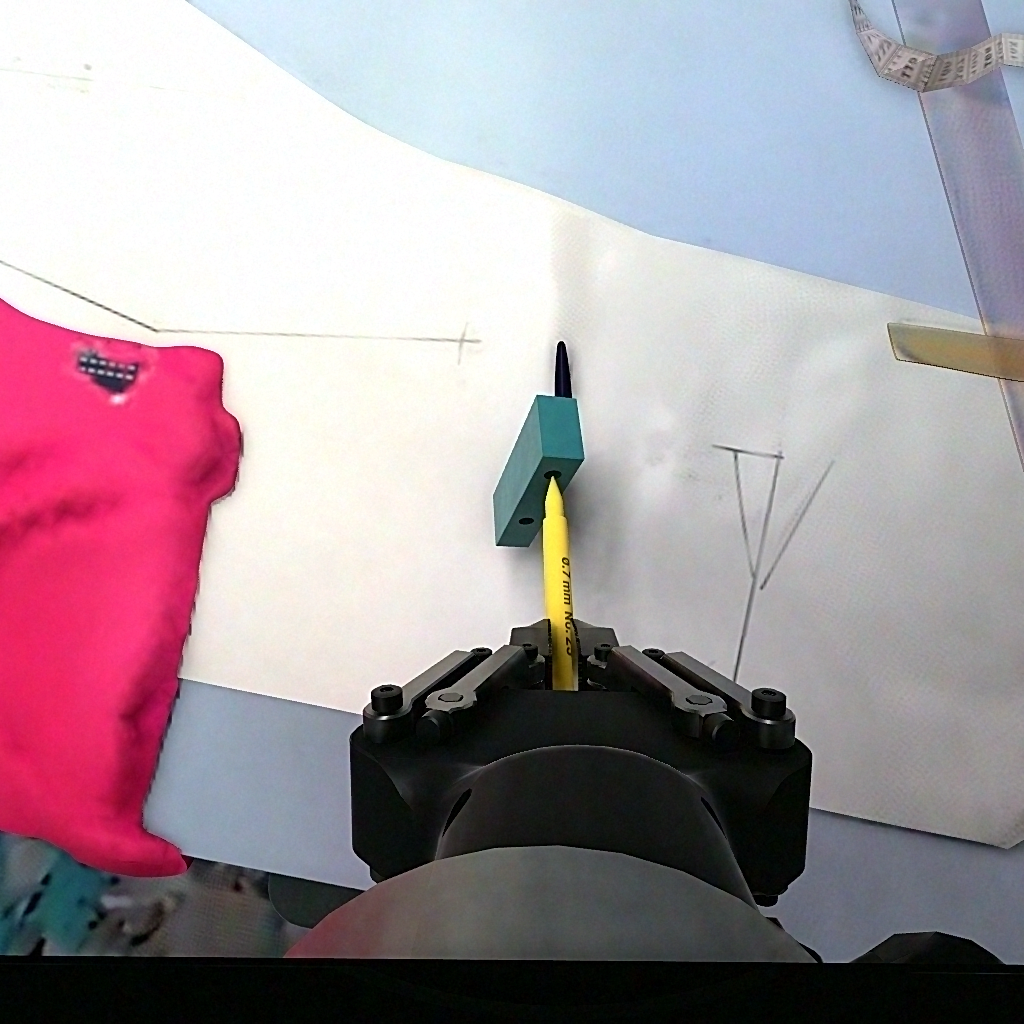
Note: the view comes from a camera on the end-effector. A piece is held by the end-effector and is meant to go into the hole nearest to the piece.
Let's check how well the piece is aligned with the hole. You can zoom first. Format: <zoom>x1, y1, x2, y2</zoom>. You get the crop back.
<zoom>490, 440, 590, 540</zoom>
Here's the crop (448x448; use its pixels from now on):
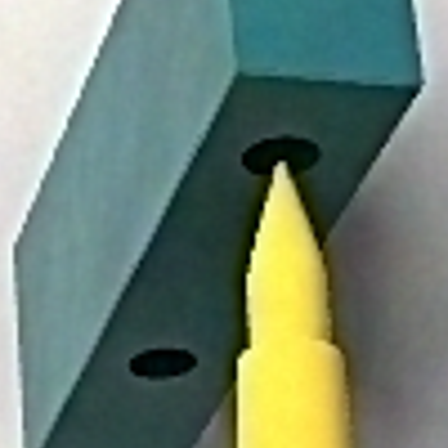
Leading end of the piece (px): (281, 161)
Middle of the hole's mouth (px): (281, 157)
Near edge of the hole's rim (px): (278, 136)
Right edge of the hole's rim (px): (320, 152)
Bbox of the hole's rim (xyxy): [241, 136, 320, 177]
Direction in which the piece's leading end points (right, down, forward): [-0.01, -0.88, 0.47]
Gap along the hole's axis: 1.5 mm
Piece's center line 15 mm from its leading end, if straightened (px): (296, 297)
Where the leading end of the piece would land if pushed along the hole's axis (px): (280, 148)
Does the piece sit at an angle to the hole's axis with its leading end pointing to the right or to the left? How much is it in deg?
Right, 3°
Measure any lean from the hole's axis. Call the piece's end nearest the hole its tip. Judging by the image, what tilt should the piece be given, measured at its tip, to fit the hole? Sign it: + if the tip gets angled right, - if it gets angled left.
-3°
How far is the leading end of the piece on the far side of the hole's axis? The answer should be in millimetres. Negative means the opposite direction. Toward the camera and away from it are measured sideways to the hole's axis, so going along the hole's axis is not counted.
-1.6
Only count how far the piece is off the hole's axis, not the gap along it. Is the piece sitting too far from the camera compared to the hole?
No
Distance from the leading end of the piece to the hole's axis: 1.6 mm
